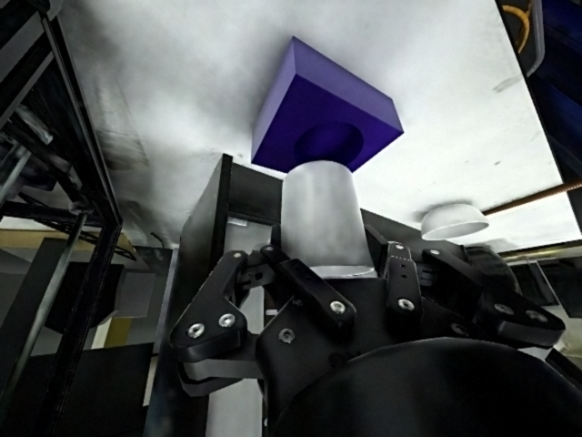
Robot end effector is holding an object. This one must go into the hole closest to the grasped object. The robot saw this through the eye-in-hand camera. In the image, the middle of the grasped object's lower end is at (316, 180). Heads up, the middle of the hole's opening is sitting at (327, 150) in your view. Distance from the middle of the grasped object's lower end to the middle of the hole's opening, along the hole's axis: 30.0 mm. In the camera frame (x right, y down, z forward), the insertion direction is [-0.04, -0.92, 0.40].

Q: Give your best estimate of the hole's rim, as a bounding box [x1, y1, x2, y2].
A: [293, 121, 363, 171]
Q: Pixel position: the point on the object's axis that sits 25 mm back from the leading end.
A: (318, 205)
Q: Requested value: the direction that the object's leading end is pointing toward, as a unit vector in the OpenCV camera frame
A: [-0.02, -0.92, 0.38]
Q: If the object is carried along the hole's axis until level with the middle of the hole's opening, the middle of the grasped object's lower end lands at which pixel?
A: (314, 154)
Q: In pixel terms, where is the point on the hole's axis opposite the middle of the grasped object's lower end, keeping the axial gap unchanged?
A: (331, 176)
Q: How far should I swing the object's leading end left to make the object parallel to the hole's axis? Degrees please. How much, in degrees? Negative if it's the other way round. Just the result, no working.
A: 1
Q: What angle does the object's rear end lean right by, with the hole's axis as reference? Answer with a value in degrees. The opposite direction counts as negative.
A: -1
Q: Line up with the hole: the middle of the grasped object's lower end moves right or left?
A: right
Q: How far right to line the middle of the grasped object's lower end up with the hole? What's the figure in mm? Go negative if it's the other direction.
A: 13.3
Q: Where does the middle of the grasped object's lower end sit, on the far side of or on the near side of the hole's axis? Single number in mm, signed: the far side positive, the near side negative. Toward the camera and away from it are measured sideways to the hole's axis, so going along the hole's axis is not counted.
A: 2.2
